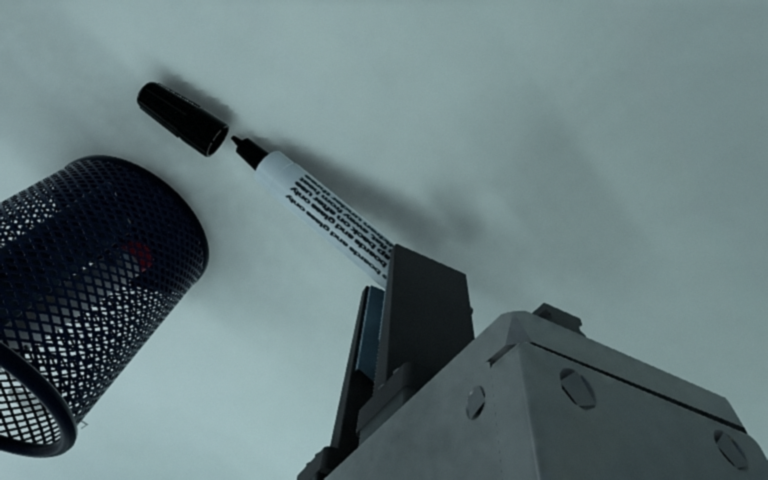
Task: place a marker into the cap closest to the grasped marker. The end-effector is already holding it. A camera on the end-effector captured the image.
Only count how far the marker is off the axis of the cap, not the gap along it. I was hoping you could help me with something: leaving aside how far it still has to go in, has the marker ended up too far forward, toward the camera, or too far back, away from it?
back
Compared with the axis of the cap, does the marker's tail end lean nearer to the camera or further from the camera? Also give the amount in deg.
Nearer, 17°
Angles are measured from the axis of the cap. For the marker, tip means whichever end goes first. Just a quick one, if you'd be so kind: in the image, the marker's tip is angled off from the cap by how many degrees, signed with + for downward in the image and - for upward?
-5°
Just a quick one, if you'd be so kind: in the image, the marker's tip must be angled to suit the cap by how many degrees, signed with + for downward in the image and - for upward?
+5°
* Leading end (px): (232, 137)
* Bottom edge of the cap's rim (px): (208, 155)
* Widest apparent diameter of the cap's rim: 33 px
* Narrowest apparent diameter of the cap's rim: 8 px
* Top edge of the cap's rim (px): (227, 127)
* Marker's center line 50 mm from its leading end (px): (322, 211)
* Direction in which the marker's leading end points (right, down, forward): [-0.77, -0.63, 0.12]
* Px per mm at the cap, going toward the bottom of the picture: 2.5
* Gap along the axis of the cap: 2.8 mm
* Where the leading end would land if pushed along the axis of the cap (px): (227, 133)
